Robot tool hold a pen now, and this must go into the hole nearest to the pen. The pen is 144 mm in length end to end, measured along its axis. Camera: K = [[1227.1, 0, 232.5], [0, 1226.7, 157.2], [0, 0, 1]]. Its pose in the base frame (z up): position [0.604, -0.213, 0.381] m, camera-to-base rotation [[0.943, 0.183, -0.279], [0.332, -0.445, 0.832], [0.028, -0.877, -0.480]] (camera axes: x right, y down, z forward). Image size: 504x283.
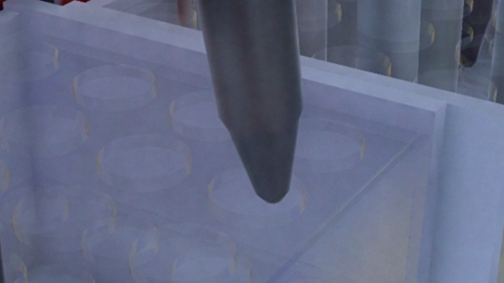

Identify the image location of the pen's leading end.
(273, 197)

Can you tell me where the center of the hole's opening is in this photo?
(256, 190)

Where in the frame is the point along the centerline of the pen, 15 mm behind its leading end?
(259, 96)

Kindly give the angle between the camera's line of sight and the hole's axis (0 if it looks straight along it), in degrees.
60

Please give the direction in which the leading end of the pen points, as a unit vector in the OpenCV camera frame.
[0.13, 0.80, 0.58]

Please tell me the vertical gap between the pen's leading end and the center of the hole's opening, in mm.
2

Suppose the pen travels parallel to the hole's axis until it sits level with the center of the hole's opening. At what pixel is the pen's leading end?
(272, 212)

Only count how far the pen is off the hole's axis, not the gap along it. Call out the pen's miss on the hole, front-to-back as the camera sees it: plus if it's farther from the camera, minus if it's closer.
-5 mm

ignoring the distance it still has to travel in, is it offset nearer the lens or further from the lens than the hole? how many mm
nearer the lens, 5 mm

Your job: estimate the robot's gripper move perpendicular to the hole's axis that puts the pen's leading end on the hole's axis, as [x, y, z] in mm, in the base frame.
[-3.6, 4.5, 0.0]

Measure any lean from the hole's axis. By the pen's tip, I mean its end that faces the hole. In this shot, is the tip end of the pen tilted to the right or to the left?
It's tilted to the right.

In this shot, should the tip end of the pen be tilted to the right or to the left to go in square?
It should be tilted to the left.

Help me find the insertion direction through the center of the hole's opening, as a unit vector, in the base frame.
[0.00, 0.00, -1.00]

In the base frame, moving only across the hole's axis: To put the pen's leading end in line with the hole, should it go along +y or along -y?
+y

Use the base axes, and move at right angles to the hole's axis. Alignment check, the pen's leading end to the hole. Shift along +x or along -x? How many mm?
4 mm -x

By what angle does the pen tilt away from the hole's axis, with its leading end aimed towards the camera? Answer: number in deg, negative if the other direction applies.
-7

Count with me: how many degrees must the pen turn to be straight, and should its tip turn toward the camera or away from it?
7 degrees, toward the camera.

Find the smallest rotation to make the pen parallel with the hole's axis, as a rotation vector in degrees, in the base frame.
[-10, 6, 0]
